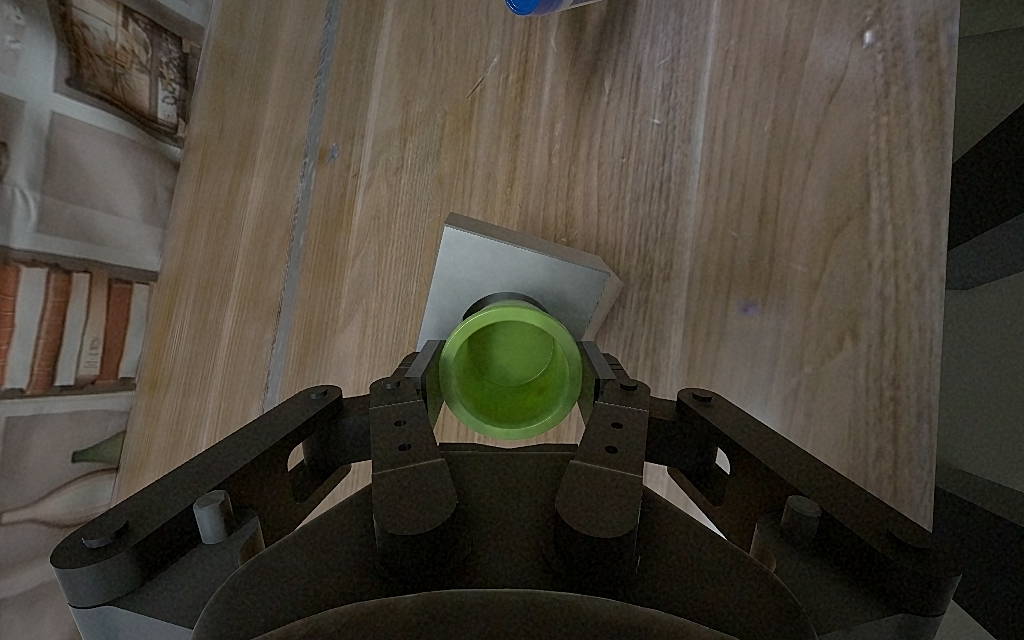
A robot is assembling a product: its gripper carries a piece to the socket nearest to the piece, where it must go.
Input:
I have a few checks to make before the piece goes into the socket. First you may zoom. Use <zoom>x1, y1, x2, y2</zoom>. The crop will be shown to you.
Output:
<zoom>420, 220, 620, 420</zoom>
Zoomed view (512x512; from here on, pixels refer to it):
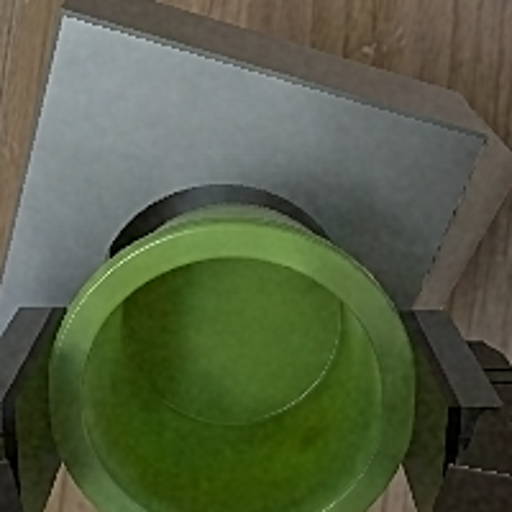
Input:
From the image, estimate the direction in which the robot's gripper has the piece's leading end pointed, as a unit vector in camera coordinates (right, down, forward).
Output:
[0.00, -0.28, 0.96]
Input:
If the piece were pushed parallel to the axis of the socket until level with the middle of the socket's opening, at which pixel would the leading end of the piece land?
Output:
[232, 299]
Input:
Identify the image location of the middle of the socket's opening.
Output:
[222, 299]
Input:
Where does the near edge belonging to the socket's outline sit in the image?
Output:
[219, 184]
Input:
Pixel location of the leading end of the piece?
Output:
[233, 316]
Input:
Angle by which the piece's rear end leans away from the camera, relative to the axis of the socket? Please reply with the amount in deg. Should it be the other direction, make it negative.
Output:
-10
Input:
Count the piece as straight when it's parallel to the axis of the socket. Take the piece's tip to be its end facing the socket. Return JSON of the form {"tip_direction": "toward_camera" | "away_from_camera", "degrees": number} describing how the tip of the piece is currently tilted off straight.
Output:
{"tip_direction": "away_from_camera", "degrees": 10}
